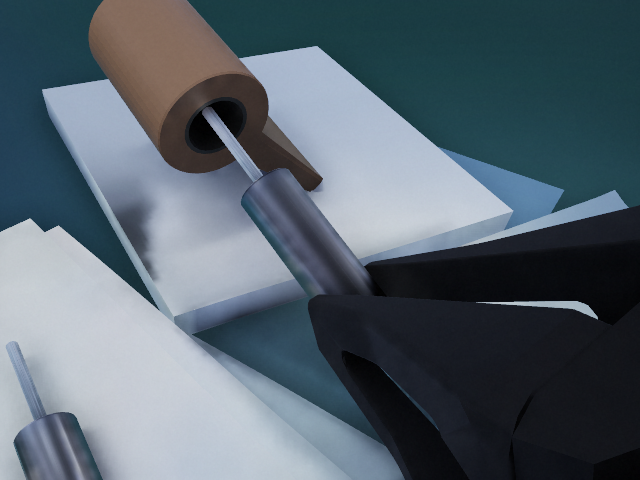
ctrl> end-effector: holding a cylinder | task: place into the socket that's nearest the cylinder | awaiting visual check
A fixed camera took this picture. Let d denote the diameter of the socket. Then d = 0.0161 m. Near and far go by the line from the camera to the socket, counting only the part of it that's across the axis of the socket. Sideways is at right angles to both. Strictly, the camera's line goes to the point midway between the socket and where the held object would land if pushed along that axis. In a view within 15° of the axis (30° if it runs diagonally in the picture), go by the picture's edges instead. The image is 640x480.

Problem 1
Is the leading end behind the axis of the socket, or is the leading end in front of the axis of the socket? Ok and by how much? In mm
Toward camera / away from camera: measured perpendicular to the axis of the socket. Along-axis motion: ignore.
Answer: In front, 7.9 mm
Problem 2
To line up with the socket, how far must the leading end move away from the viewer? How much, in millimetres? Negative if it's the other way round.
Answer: 7.9
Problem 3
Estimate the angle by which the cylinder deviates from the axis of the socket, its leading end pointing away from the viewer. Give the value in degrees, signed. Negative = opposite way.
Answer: -14.4
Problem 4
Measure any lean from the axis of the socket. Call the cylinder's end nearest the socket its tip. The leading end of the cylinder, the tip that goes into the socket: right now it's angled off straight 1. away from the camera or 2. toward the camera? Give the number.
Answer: 2
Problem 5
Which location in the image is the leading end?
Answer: (206, 109)
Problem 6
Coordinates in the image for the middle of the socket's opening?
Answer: (216, 126)
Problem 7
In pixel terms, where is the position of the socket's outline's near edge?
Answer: (202, 108)
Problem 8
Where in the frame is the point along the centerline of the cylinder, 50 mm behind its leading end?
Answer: (321, 261)
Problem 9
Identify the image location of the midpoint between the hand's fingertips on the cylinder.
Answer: (344, 304)
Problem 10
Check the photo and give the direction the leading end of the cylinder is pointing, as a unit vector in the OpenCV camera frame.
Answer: [-0.59, -0.77, 0.26]
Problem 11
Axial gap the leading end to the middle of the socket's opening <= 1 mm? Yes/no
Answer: Yes
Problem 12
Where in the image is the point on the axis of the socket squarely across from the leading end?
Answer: (217, 127)
